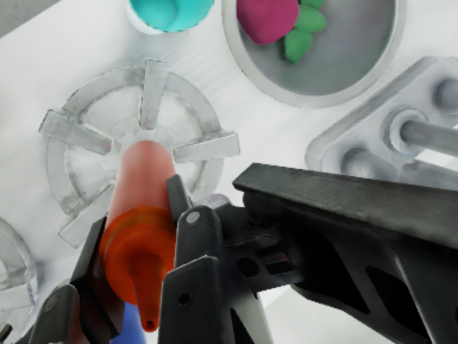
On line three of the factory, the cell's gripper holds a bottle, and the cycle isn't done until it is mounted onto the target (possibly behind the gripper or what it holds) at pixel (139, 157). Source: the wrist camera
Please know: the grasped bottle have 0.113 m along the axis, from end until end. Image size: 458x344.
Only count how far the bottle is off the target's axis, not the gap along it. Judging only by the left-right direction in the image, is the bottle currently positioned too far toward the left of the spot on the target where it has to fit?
No

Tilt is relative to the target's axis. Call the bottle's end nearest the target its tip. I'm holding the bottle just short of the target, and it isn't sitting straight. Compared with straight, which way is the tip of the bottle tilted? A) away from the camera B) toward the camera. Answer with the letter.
A

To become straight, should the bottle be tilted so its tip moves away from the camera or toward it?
It should be tilted so its tip moves toward the camera.

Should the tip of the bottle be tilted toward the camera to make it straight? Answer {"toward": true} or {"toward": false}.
{"toward": true}

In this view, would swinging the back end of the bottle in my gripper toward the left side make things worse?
Yes
